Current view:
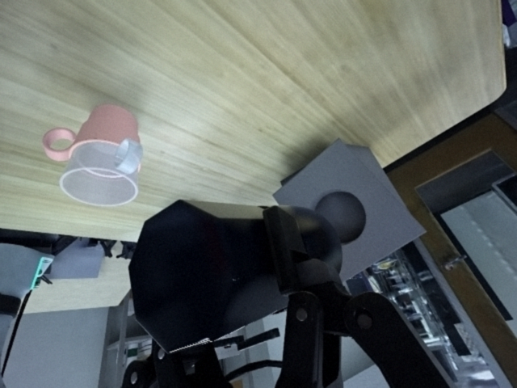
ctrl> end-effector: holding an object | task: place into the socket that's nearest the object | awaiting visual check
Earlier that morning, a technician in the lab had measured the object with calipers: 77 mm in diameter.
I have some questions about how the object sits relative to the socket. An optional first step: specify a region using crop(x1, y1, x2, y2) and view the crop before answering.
crop(110, 78, 420, 388)
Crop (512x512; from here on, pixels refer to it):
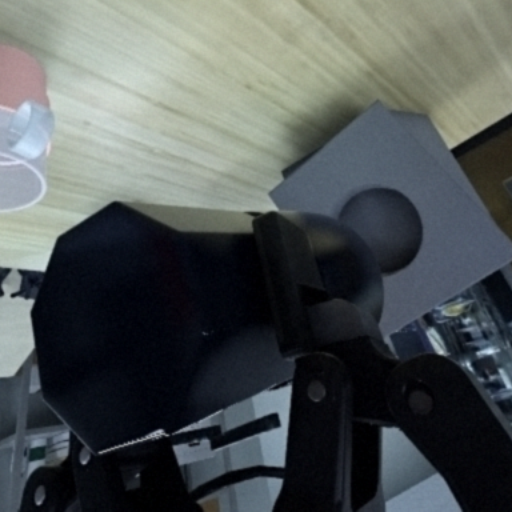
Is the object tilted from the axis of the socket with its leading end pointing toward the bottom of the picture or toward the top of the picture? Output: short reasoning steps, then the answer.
Leading end at (305, 287)
50 mm back along its center line: (263, 294)
If it were straight, that would be at (264, 304)
The difference has a component of 10.1 px toward the top of the picture
At about 2.54 px/mm, that's 10.1 / 2.54 = 4.0 mm
Its back end leans asin(4.0 / 50) = 5° that way, so its leading end points toward the bottom of the picture
Final answer: Down
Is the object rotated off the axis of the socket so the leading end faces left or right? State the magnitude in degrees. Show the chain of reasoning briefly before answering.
Leading end at (305, 287)
50 mm back along its center line: (263, 294)
If it were straight, that would be at (264, 304)
The difference has a component of 0.9 px left
At about 2.26 px/mm, that's 0.9 / 2.26 = 0.4 mm
Its back end leans asin(0.4 / 50) = 0° that way
Final answer: 0°
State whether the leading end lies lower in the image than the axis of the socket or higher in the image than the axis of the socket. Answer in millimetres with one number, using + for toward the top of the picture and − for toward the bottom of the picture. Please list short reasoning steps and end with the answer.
Leading end at (305, 287), socket at (371, 230)
Gap along the axis ≈ 146.9 mm
Pushed straight in, it lands at (363, 263)
Its miss has a component of 33.1 px toward the bottom of the picture
Scale that way ≈ 1.18 px/mm
Offset = 33.1 / 1.18 = 28.1 mm
Final answer: -28.1
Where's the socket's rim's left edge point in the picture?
(325, 230)
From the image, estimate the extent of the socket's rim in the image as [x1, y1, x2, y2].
[326, 184, 422, 277]
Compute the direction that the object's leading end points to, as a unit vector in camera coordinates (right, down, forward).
[0.48, 0.16, 0.86]
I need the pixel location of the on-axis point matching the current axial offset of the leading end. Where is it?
(319, 232)
